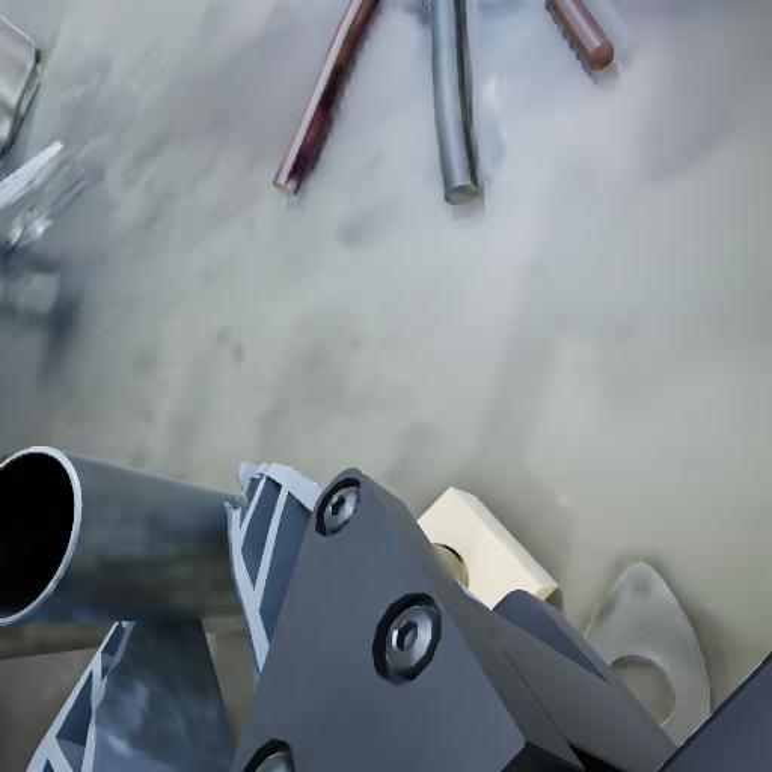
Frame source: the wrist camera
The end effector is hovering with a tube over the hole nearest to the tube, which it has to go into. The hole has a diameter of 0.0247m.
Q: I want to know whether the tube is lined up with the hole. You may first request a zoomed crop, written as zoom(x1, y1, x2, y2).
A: zoom(340, 480, 500, 640)
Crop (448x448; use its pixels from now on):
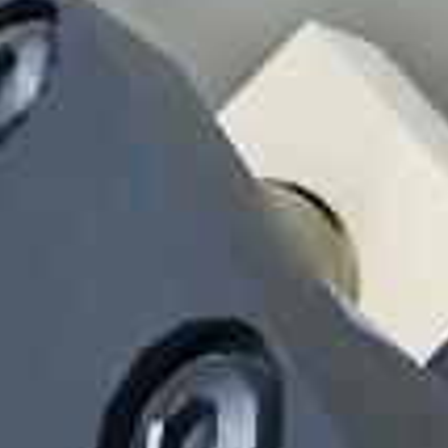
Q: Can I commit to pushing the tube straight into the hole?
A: Not yet. Tilt the tube's rear end 2 degrees down in the image, pivoting on its leading end. Then guide it straight in.
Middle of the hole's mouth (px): [268, 278]
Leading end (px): [263, 275]
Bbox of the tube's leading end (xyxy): [183, 185, 346, 368]
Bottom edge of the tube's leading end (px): [266, 368]
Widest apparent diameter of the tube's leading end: 183 px
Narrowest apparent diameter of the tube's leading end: 162 px
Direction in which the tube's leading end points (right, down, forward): [0.40, 0.32, 0.86]
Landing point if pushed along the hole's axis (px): [270, 275]
